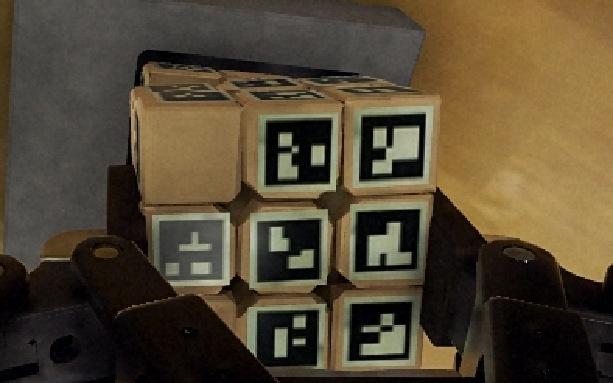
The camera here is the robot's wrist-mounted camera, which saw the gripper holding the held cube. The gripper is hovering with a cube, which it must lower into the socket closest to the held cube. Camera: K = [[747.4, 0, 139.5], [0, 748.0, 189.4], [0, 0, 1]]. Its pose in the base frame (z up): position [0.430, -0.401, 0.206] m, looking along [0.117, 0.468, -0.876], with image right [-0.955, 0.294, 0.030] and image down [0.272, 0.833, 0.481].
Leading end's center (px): (239, 179)
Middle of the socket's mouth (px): (234, 165)
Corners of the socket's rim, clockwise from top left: (138, 48), (370, 74), (315, 265), (113, 247)
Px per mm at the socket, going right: 3.7
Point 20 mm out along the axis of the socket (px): (245, 201)
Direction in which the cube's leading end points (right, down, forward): [-0.02, -0.25, 0.97]
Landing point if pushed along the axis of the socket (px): (234, 162)

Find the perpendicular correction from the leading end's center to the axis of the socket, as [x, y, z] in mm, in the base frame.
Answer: [0.1, 1.0, 0.0]

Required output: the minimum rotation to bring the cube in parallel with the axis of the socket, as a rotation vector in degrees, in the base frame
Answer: [-14, 4, 0]

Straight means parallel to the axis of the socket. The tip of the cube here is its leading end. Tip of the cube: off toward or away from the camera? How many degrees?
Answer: Away, 14°

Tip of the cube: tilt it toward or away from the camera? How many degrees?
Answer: Toward, 14°

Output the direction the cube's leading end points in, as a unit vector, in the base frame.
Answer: [0.07, 0.24, -0.97]

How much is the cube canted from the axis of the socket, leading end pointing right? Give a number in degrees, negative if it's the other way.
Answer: -4

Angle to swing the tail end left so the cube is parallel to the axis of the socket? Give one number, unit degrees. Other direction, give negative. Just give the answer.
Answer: +4
